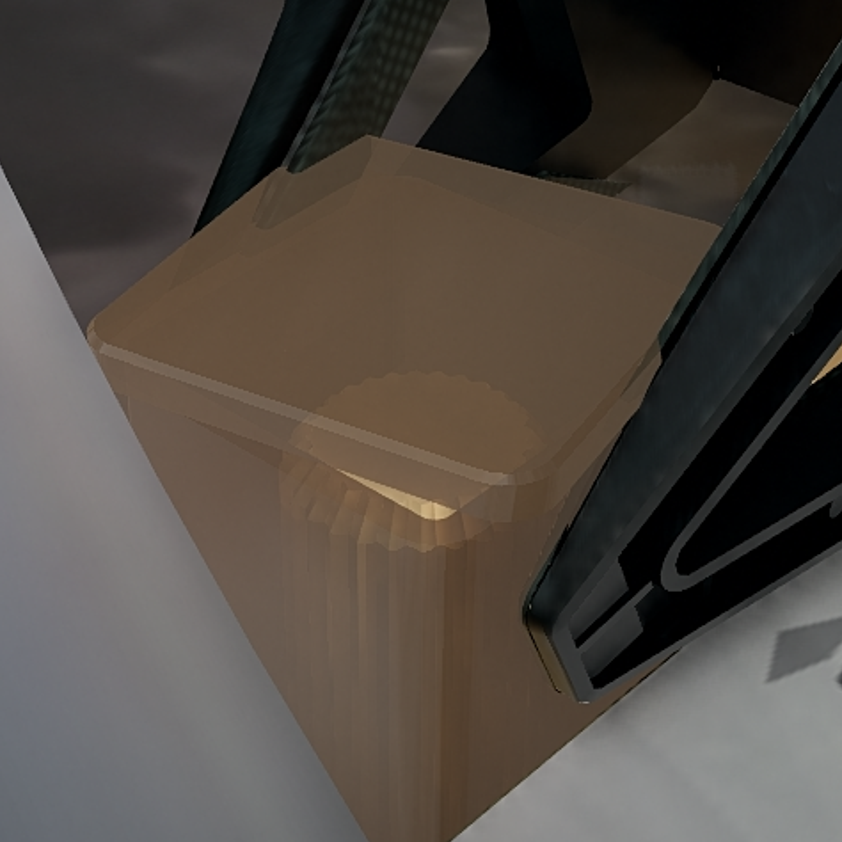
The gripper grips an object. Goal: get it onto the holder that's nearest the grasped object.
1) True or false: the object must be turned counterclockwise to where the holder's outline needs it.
False

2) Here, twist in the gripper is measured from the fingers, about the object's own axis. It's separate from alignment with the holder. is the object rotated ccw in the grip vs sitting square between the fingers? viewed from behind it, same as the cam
yes

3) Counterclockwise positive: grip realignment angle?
-12.5°

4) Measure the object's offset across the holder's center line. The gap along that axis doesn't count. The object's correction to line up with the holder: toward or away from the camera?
Away

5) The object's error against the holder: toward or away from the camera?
Toward
